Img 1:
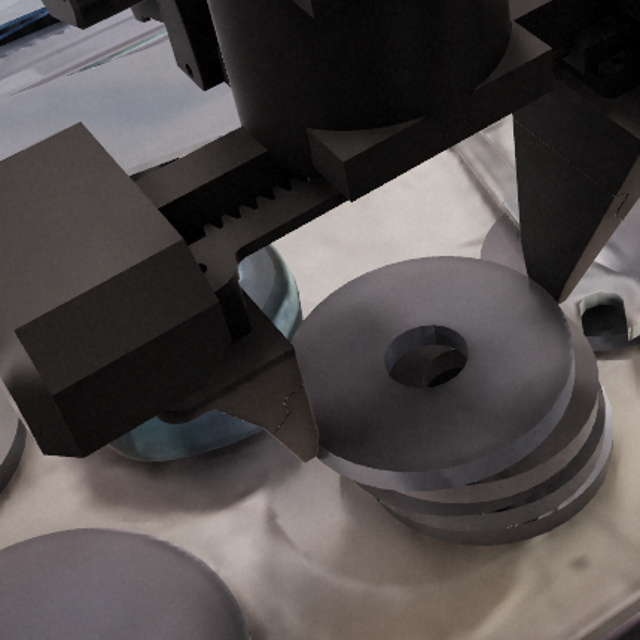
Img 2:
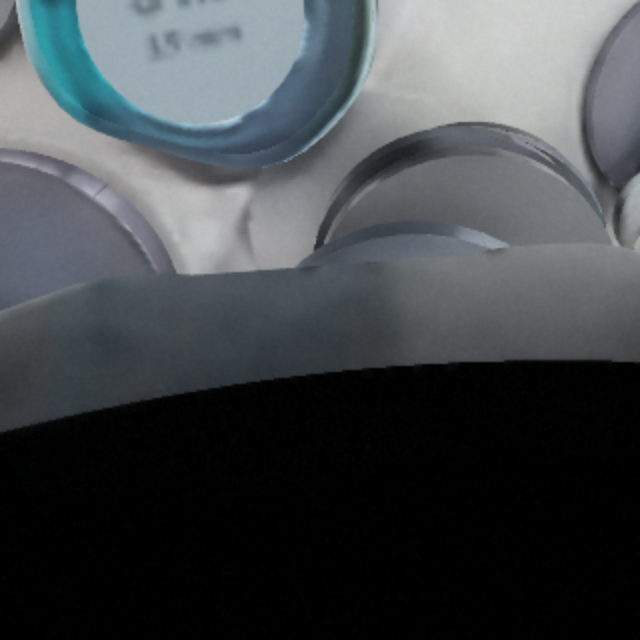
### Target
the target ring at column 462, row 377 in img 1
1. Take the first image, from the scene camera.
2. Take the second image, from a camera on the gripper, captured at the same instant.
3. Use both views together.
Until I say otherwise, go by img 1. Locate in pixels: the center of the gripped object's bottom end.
[430, 375]
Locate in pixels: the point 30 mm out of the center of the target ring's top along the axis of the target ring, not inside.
[456, 299]
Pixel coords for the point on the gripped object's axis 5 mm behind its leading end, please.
[427, 362]
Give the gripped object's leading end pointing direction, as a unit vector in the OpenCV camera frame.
[0.15, 0.70, 0.70]
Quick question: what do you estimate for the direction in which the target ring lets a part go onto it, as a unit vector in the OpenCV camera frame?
[0.08, 0.70, 0.71]
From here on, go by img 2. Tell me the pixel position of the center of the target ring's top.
[466, 299]
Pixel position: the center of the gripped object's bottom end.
[416, 376]
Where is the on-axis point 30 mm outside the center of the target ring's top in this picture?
[491, 377]
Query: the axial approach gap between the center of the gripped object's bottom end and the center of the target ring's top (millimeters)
17
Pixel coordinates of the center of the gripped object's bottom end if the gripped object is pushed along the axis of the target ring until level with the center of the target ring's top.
[409, 332]
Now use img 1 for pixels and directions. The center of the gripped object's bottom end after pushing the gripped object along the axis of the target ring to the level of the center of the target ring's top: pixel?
[435, 419]
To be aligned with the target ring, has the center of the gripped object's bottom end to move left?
No
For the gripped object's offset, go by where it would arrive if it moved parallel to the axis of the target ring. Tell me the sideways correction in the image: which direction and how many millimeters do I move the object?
Right, 8 mm
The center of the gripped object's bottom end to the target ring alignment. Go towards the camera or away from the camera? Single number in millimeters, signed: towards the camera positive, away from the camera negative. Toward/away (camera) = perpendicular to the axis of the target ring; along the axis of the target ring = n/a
-14
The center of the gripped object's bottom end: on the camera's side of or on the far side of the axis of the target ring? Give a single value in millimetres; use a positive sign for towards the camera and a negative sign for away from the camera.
14
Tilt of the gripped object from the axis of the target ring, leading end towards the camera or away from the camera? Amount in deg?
0.3 degrees towards
